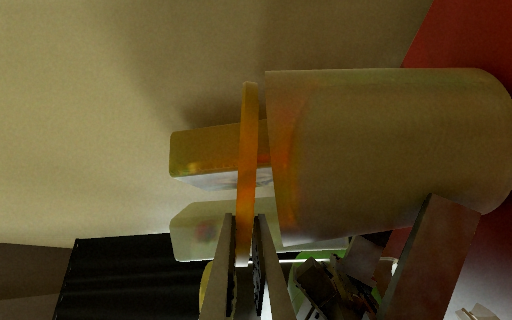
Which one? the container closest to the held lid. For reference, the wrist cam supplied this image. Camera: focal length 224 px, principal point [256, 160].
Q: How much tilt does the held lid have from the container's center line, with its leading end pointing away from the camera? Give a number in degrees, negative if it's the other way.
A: +12
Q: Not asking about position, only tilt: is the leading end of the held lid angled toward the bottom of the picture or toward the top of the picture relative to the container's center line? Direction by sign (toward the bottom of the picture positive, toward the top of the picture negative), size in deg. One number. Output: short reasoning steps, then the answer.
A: Leading end at [250, 175]
10 mm back along its center line: [237, 174]
If it were straight, that would be at [238, 176]
The difference has a component of 1.9 px toward the top of the picture
At about 1.25 px/mm, that's 1.9 / 1.25 = 1.5 mm
Its rear end leans asin(1.5 / 10) = 9° that way, so its leading end points toward the bottom of the picture
So: +9
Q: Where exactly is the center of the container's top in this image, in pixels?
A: [275, 160]
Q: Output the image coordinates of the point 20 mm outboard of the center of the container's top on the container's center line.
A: [250, 163]
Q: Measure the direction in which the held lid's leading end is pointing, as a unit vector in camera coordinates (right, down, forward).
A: [1.00, 0.05, 0.07]
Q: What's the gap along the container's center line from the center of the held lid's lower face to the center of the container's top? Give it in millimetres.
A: 21.2 mm
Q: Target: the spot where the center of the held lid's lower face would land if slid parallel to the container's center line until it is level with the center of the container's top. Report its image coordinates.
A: [276, 172]
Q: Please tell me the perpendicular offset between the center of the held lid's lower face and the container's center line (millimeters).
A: 9.2 mm
